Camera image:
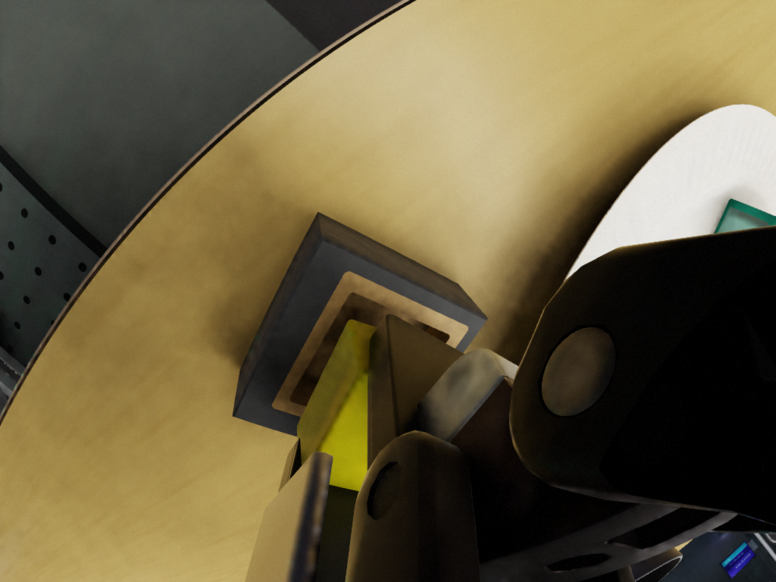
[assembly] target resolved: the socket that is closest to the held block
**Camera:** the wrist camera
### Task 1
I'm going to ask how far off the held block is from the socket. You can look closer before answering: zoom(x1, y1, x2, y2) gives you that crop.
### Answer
zoom(220, 260, 540, 580)
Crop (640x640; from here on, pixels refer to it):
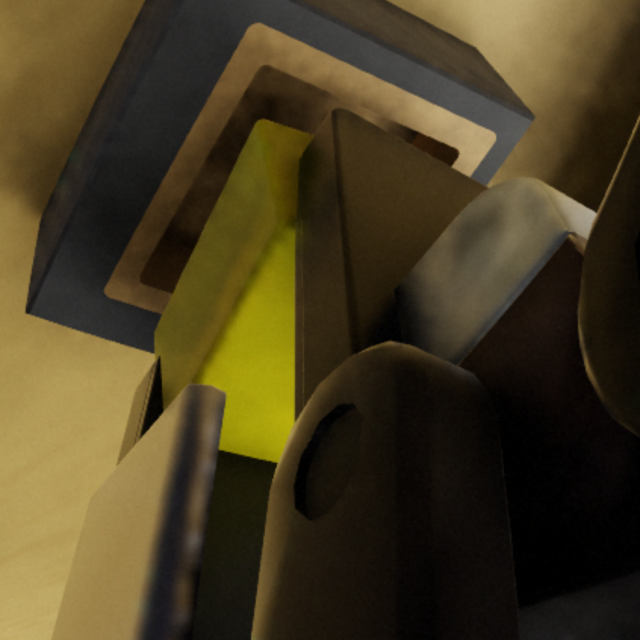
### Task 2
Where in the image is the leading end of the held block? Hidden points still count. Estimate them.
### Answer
[307, 262]
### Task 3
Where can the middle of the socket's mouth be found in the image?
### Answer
[296, 220]
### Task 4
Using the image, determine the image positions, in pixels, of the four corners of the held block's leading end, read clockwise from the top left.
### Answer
[257, 113], [471, 182], [345, 372], [151, 331]
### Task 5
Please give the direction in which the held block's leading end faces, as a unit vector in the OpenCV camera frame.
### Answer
[-0.20, -0.43, 0.88]
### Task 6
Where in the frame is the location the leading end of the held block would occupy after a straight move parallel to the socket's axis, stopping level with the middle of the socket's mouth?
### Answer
[299, 233]
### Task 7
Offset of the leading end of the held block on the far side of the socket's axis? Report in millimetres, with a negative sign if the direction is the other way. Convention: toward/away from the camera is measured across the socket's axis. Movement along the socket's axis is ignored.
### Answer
+2.0
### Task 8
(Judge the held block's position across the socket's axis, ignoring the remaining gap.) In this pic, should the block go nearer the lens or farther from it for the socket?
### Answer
Nearer
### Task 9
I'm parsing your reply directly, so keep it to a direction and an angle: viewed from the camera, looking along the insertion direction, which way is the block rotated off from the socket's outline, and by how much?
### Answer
counterclockwise 4.6°
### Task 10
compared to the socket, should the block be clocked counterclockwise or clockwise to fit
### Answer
clockwise
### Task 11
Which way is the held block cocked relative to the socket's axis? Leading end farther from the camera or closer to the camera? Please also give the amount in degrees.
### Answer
0.2° closer
